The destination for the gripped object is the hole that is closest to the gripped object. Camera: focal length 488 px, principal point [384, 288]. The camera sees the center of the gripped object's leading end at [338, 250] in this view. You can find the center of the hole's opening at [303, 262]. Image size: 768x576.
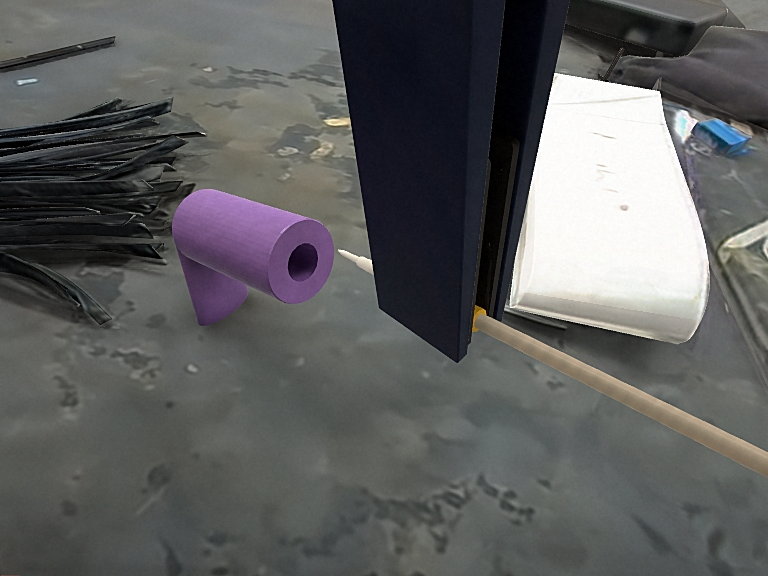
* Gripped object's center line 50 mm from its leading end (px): [472, 317]
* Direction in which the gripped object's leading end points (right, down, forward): [-0.70, -0.37, 0.62]
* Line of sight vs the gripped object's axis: 45°
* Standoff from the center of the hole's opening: 6.0 mm
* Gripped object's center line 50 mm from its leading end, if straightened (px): [485, 300]
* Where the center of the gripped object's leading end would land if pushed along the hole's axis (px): [324, 245]
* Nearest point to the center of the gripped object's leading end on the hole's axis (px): [317, 267]

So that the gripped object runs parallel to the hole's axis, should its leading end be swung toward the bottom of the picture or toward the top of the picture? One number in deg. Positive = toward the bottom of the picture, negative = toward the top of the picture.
6

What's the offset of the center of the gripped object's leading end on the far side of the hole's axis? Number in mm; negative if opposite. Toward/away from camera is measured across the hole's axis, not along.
6.2

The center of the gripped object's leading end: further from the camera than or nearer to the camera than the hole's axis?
Further

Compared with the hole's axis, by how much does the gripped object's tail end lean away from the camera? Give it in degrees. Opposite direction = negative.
-4
